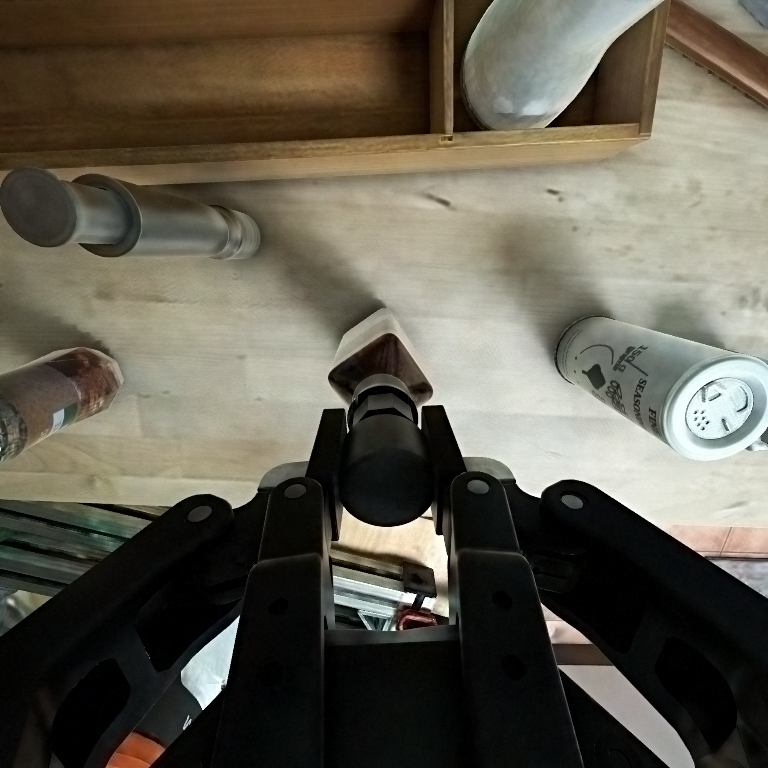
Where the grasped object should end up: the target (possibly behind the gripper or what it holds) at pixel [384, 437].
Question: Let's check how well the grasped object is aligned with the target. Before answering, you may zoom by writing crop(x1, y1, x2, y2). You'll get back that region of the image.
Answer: crop(300, 390, 460, 550)
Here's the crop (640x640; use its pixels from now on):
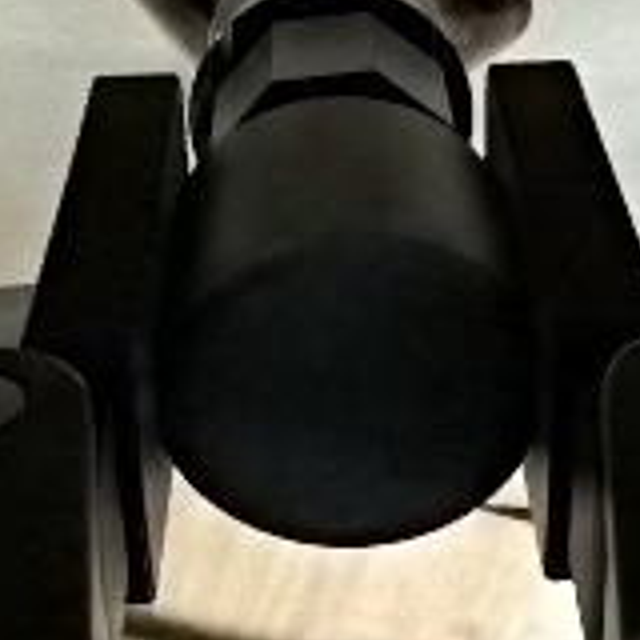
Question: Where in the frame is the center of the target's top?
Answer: (336, 189)
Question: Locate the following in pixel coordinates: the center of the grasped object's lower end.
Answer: (341, 245)
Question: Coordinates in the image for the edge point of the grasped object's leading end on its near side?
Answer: (334, 95)
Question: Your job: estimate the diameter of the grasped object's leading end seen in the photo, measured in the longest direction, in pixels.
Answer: 342 px
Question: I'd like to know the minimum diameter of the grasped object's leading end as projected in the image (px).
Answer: 283 px
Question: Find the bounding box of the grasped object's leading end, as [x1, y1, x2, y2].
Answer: [168, 95, 511, 380]
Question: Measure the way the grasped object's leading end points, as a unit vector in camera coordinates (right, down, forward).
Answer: [-0.02, -0.44, 0.90]
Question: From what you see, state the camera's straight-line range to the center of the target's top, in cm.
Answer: 13.1 cm
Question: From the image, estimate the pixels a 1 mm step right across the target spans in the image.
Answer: 11.9
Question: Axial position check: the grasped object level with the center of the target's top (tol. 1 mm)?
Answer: No
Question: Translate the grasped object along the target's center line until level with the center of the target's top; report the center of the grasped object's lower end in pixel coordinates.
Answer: (338, 187)
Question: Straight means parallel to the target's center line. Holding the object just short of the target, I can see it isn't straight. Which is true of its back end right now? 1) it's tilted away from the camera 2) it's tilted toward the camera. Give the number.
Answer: 1
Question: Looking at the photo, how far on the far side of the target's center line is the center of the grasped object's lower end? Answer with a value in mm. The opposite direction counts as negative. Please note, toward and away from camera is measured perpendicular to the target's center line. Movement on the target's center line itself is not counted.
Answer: 0
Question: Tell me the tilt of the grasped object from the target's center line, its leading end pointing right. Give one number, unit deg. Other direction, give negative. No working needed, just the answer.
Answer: +0.5
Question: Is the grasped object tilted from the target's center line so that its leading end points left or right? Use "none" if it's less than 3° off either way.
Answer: none
